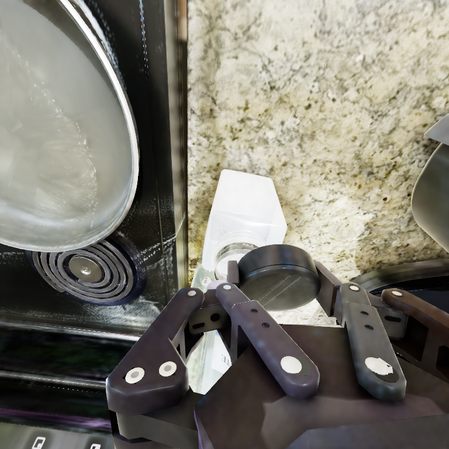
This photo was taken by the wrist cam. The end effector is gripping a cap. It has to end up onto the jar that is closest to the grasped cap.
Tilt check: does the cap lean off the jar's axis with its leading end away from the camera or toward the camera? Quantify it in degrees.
Toward, 12°
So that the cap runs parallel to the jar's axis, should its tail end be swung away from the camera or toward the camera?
Toward
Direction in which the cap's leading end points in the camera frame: [0.02, -0.69, 0.73]
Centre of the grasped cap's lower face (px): [274, 268]
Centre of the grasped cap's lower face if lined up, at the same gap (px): [241, 290]
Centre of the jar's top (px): [241, 274]
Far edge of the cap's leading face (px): [273, 288]
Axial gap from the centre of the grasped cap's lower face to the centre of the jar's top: 17 mm
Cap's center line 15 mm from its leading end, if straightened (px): [276, 284]
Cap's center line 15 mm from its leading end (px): [277, 287]
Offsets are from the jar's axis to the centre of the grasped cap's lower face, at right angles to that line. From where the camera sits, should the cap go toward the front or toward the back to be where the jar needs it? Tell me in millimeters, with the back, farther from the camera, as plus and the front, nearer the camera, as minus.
+20 mm
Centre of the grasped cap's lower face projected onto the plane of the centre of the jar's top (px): [271, 254]
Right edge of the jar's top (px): [270, 273]
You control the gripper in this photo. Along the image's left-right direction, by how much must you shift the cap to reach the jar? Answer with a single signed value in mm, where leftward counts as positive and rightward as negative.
+26 mm
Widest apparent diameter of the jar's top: 58 px
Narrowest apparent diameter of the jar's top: 42 px
